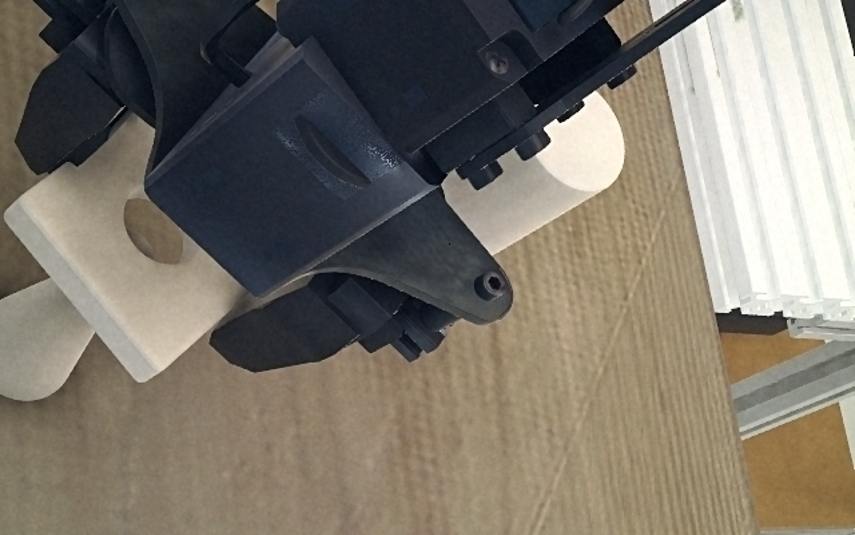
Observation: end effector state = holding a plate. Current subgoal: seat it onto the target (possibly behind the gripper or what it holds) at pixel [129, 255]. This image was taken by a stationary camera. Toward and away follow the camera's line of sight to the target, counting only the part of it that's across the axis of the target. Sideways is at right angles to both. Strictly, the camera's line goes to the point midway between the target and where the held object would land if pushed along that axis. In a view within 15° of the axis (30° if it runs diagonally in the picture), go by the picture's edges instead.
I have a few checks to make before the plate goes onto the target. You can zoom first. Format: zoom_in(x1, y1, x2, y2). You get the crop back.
zoom_in(0, 10, 480, 490)
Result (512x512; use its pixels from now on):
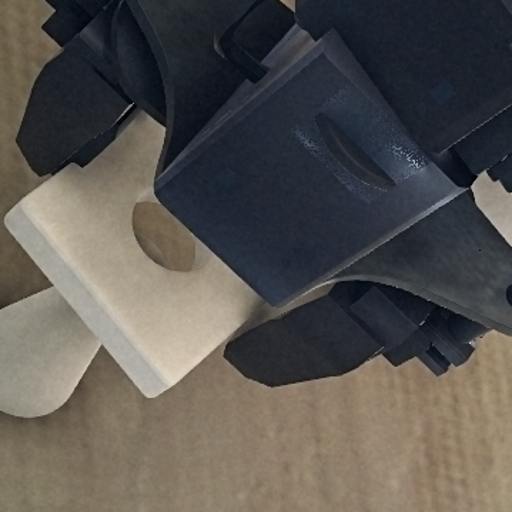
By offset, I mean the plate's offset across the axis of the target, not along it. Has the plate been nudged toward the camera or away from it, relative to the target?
Away from it
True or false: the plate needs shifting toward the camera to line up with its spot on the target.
True
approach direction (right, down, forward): [-0.54, 0.35, 0.77]
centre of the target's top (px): (137, 262)
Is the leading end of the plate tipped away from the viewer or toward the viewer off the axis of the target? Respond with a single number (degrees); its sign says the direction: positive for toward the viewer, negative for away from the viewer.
1
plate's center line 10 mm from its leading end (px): (176, 229)
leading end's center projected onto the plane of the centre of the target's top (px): (151, 249)
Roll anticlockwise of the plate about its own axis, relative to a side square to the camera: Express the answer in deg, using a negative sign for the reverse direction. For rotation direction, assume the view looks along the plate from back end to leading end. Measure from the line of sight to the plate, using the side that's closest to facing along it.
1
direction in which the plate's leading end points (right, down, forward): [-0.56, 0.34, 0.76]
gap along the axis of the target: 1 mm
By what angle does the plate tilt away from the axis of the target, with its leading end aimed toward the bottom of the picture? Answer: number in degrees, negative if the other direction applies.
-1
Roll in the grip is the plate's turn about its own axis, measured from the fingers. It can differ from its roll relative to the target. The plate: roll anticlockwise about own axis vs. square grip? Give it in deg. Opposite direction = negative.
-9
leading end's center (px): (153, 247)
